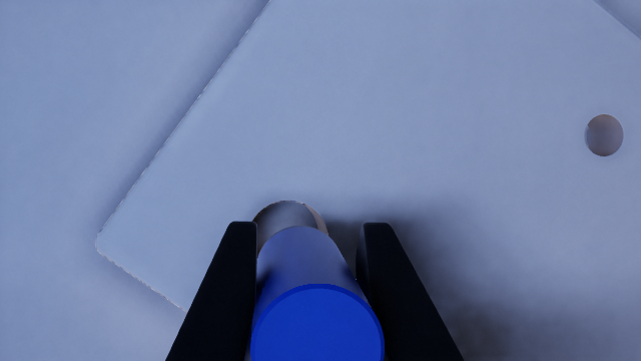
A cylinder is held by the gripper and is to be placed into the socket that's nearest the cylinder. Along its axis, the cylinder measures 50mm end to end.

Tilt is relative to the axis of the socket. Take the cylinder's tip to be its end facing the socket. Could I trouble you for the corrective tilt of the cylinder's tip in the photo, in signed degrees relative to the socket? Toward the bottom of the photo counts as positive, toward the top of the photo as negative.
+3°

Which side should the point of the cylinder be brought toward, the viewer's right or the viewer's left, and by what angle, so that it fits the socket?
The viewer's left, 5°

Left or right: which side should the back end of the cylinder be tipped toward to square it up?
Right

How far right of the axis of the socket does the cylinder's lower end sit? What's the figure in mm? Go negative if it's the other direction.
0.7

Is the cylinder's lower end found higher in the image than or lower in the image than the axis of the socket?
Lower
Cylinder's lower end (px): [299, 268]
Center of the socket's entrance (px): [287, 241]
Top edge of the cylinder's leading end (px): [299, 225]
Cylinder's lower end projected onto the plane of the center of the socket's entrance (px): [291, 257]
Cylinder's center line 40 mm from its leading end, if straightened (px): [336, 312]
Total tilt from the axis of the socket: 5°
